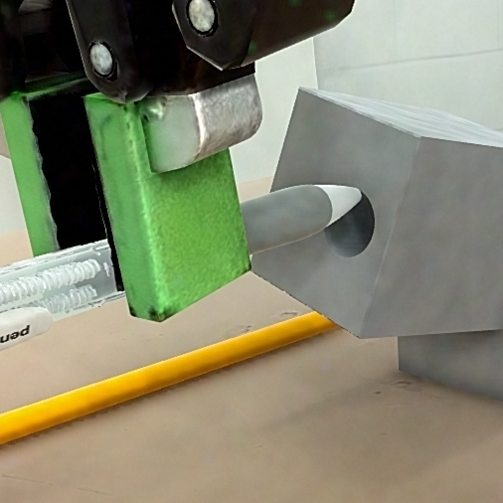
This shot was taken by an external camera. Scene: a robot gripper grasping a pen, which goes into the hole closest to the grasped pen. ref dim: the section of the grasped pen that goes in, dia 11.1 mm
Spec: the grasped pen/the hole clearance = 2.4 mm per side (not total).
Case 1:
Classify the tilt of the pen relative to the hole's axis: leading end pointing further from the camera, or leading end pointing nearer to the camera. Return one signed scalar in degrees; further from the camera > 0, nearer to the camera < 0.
+9

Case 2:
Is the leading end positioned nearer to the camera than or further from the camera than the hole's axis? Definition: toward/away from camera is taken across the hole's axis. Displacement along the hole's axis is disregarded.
nearer

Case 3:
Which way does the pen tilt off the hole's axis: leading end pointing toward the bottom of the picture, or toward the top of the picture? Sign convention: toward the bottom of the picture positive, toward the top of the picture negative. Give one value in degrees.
-12

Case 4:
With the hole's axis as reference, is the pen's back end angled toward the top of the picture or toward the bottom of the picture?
down

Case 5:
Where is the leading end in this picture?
(355, 194)

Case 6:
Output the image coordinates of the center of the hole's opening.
(348, 222)

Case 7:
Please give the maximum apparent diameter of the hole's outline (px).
70 px

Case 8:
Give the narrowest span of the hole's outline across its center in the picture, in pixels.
51 px

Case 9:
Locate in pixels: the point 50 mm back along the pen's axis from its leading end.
(207, 240)

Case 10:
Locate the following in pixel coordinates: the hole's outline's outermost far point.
(323, 220)

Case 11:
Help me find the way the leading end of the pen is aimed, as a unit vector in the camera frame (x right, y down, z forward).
[0.58, -0.17, 0.79]

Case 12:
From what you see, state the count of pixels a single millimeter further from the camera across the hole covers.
3.2

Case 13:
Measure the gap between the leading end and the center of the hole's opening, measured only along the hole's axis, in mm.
2.4 mm

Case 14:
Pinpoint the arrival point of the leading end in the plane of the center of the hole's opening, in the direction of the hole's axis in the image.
(362, 195)
